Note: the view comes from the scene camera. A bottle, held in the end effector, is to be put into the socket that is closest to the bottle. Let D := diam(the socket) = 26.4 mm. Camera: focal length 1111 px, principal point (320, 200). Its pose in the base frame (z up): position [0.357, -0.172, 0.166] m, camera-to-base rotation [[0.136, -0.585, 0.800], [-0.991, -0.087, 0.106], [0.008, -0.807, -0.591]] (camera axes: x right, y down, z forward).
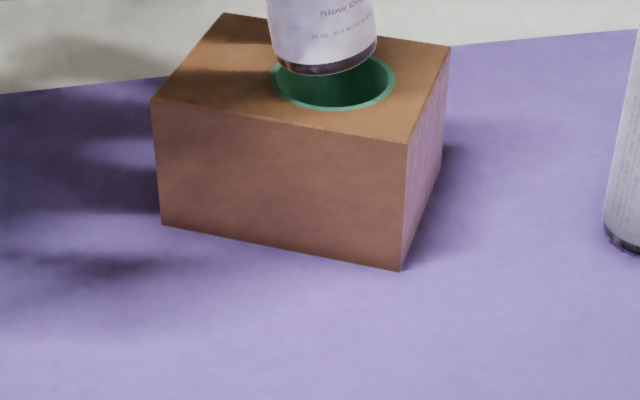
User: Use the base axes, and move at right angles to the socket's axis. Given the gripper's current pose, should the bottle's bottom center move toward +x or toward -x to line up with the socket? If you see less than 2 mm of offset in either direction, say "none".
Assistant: +x
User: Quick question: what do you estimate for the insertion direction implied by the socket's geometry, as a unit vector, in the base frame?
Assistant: [0.00, 0.00, -1.00]
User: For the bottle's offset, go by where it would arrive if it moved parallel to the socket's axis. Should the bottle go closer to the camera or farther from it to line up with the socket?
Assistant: Farther
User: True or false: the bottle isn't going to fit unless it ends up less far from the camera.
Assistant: False
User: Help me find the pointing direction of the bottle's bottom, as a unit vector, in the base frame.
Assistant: [0.03, -0.15, -0.99]
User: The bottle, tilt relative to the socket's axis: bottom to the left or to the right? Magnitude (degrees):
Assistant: 9° right
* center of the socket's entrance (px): (332, 77)
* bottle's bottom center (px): (326, 52)
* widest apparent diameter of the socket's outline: 112 px
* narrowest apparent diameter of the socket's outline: 56 px
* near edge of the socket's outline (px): (332, 107)
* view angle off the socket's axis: 60°
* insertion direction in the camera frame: [-0.01, 0.81, 0.59]
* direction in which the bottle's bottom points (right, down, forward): [0.14, 0.80, 0.59]
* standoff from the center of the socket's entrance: 8.4 mm
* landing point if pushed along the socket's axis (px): (326, 84)
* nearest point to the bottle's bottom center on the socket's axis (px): (332, 46)
